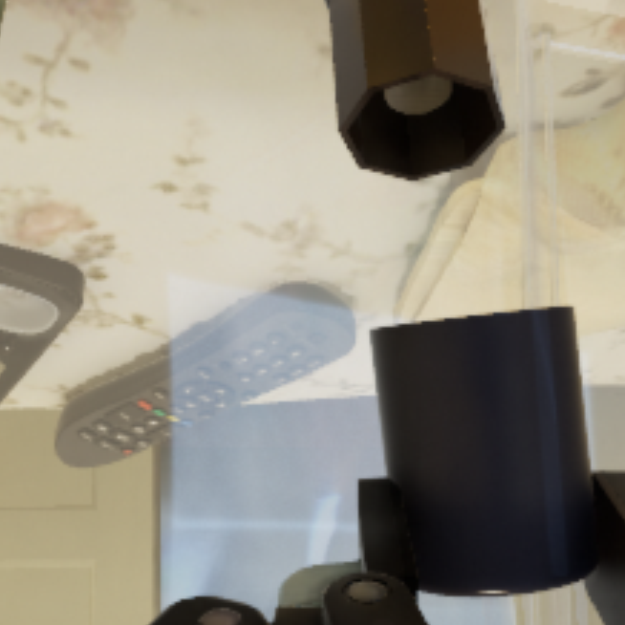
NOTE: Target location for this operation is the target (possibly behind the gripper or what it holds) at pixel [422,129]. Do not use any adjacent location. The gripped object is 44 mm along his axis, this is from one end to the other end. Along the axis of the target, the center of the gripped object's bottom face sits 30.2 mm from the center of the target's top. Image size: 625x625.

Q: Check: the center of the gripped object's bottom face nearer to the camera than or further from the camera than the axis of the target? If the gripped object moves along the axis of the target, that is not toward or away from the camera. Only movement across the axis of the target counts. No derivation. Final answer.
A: Further

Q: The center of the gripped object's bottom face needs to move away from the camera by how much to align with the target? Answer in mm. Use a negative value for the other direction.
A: -14

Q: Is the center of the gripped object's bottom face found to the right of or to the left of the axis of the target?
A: Right

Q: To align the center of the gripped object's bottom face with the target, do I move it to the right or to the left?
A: Left

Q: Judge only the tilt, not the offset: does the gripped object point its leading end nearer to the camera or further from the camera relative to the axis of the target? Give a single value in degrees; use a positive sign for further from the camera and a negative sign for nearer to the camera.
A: -27
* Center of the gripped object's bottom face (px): [469, 317]
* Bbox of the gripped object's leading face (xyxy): [368, 305, 574, 329]
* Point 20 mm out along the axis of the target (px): [434, 225]
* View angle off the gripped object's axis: 89°
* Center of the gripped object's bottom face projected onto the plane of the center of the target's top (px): [449, 174]
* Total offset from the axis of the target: 15 mm
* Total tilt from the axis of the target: 27°
